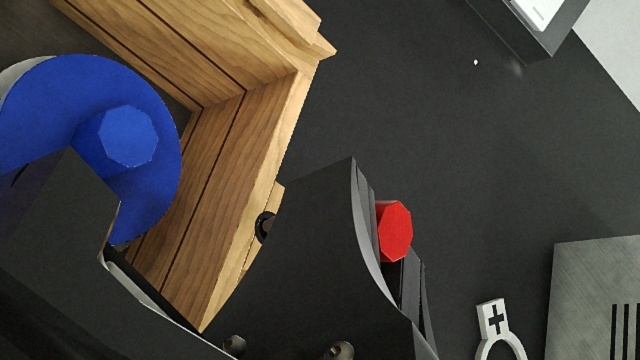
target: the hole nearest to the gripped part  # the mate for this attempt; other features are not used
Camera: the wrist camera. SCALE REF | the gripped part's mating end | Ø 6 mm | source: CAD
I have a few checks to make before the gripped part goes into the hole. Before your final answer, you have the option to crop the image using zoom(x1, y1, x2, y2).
zoom(220, 170, 320, 270)
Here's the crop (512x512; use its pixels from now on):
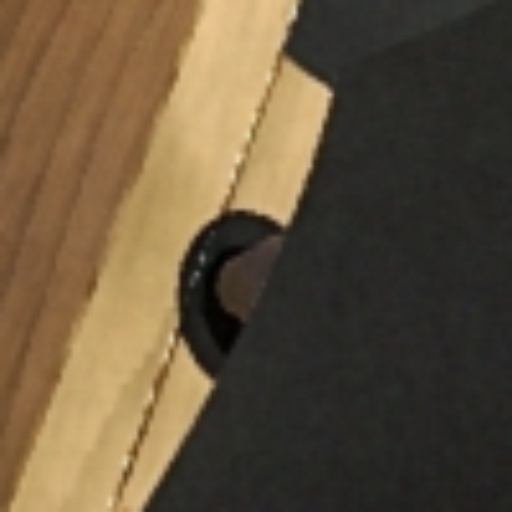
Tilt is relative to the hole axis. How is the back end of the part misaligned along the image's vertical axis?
Tilted down
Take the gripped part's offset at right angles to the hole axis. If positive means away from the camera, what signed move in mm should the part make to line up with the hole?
+4.0 mm
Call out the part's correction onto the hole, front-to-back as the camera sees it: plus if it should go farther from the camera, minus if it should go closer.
+4.0 mm
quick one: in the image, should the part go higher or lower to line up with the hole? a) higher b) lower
b
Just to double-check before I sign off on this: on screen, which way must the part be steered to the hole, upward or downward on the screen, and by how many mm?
Downward, 1.2 mm
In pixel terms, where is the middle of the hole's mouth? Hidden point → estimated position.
(250, 304)
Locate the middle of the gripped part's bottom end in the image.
(233, 285)
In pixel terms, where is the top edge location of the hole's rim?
(239, 242)
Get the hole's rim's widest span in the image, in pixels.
126 px
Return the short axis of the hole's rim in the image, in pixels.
94 px
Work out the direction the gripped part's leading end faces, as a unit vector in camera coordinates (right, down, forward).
[-0.75, 0.01, 0.67]
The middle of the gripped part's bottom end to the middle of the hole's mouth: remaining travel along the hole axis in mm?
3.4 mm
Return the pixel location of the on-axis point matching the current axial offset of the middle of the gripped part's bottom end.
(289, 297)
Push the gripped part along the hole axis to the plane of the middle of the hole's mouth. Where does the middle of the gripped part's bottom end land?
(194, 292)
